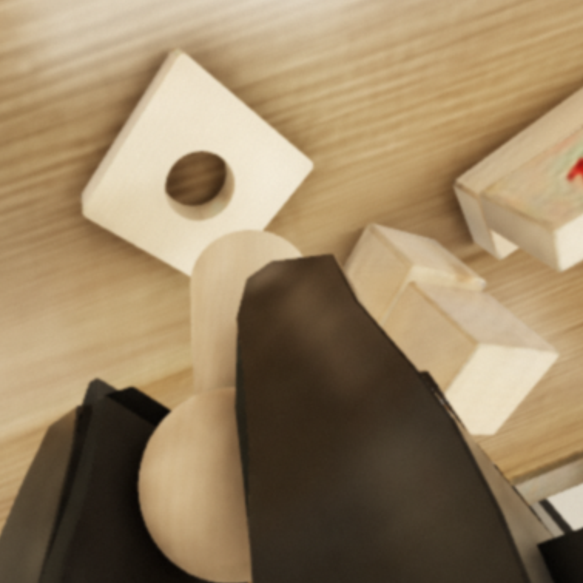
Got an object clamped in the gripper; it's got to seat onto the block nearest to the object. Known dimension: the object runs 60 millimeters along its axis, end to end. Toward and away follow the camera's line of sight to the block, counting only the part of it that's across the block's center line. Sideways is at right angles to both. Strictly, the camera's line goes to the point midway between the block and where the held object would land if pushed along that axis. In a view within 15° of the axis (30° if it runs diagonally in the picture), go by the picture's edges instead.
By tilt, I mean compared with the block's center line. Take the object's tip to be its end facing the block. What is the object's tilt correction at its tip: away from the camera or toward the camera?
The tip needs 14° toward the camera.
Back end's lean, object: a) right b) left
b
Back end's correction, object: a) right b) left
a
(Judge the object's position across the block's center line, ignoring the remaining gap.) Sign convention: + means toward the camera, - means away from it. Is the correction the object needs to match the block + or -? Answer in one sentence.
The correction is +.
